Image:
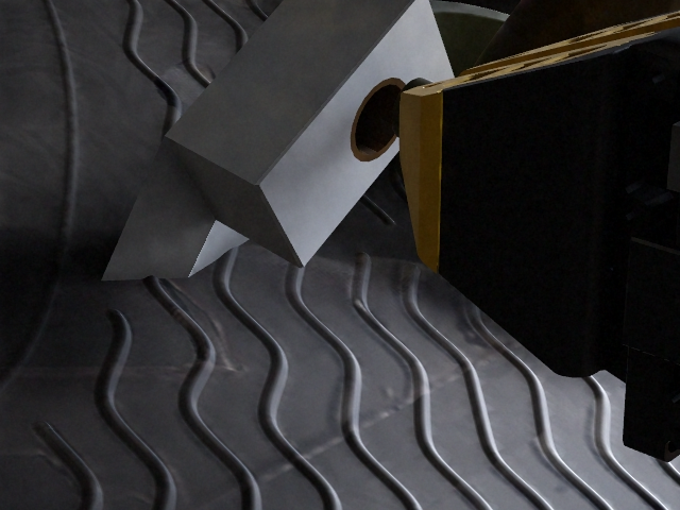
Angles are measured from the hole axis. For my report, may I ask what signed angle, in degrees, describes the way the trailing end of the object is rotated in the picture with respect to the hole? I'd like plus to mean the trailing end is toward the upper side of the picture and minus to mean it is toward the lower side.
+4°
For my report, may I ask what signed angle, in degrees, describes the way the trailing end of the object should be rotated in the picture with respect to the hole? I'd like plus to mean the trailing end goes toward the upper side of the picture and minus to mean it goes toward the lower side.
-4°
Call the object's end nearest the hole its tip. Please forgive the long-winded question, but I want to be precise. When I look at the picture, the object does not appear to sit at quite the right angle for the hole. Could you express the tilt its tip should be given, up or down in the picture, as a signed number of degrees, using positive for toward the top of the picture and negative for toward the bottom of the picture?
+4°
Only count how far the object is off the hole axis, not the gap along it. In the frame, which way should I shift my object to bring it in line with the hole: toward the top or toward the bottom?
bottom
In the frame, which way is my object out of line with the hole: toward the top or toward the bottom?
top
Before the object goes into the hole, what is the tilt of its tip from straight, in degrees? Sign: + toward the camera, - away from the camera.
-3°
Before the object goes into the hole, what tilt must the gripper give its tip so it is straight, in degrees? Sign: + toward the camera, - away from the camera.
+3°
